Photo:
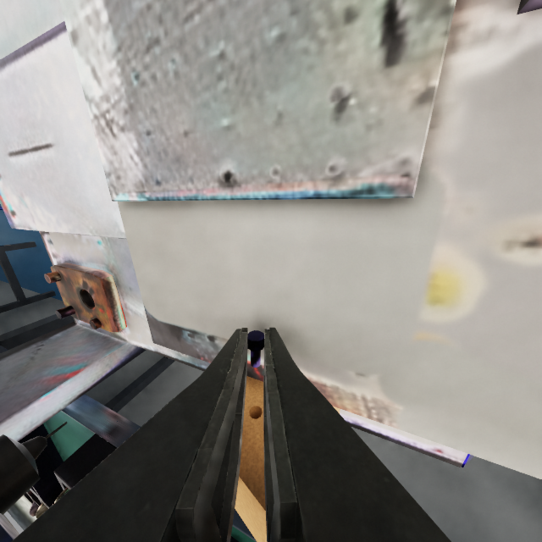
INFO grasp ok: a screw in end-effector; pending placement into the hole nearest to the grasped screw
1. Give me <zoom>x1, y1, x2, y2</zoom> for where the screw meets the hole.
<zoom>220, 310, 350, 440</zoom>
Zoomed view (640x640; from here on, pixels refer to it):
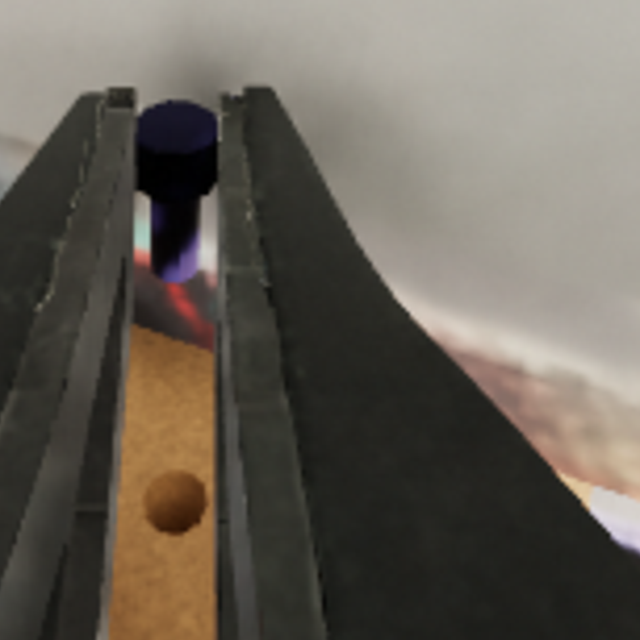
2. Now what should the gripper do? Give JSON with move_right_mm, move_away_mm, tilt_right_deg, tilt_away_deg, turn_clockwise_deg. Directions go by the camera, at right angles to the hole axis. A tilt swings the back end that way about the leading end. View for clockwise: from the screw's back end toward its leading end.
{"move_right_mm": -0.1, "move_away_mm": -3.7, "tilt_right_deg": 0, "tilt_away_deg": -3, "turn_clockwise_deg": 0}
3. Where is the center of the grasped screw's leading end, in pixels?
(175, 268)
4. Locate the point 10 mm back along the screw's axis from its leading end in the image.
(175, 185)
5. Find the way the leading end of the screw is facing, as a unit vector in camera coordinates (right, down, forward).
[-0.03, 0.95, 0.30]
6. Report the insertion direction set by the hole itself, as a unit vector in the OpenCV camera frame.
[-0.02, 0.94, 0.34]
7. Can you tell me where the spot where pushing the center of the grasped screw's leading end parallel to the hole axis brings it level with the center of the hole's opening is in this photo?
(176, 467)
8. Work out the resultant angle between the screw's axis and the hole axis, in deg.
2.6 deg
